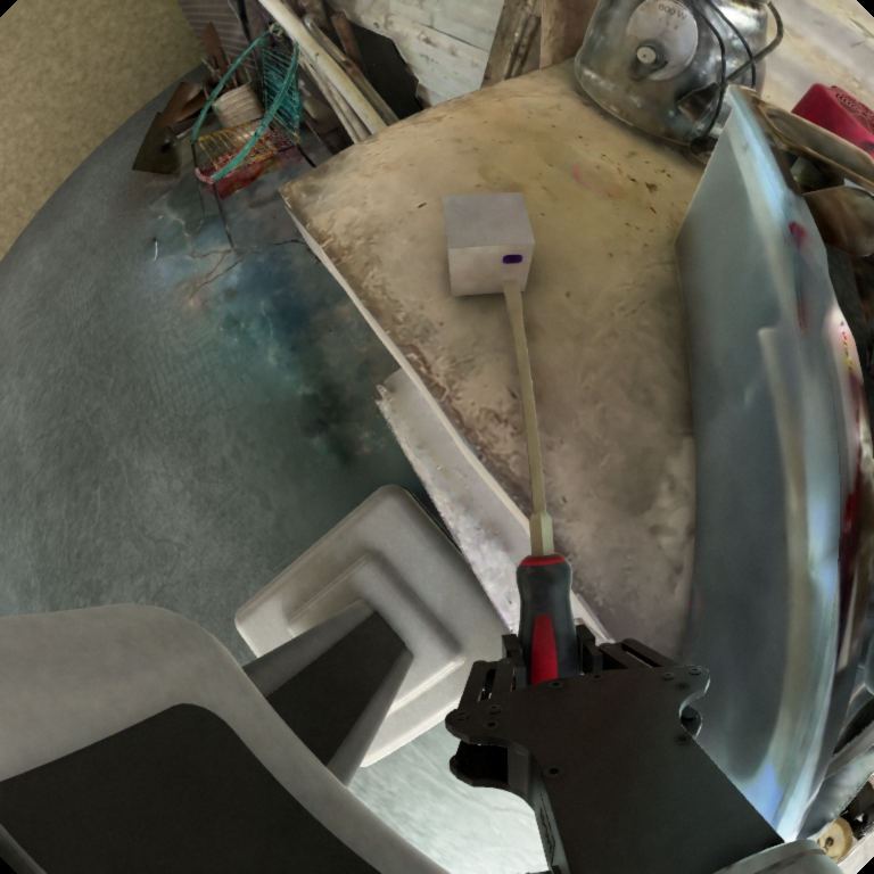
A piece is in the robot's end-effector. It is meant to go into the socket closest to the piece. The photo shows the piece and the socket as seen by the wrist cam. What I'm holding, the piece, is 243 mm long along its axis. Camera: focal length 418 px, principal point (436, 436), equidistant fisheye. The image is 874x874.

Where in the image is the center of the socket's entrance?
(512, 259)
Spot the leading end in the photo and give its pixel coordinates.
(510, 280)
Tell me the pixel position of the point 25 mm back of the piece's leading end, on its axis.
(517, 321)
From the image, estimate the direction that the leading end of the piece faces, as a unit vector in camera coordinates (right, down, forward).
[-0.07, -0.98, 0.20]
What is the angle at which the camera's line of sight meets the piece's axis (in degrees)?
57.9
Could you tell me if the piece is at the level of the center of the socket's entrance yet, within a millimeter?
No
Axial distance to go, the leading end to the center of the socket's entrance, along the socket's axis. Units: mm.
13 mm
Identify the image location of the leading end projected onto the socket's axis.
(516, 279)
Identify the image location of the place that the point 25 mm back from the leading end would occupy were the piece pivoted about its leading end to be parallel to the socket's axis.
(517, 321)
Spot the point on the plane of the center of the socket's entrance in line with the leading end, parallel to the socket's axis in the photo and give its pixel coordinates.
(506, 260)
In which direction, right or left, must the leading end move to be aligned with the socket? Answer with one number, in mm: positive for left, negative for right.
-3
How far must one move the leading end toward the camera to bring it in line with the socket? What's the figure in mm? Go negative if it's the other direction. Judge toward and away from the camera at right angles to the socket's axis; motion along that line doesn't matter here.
0
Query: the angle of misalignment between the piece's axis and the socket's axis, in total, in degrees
0.5
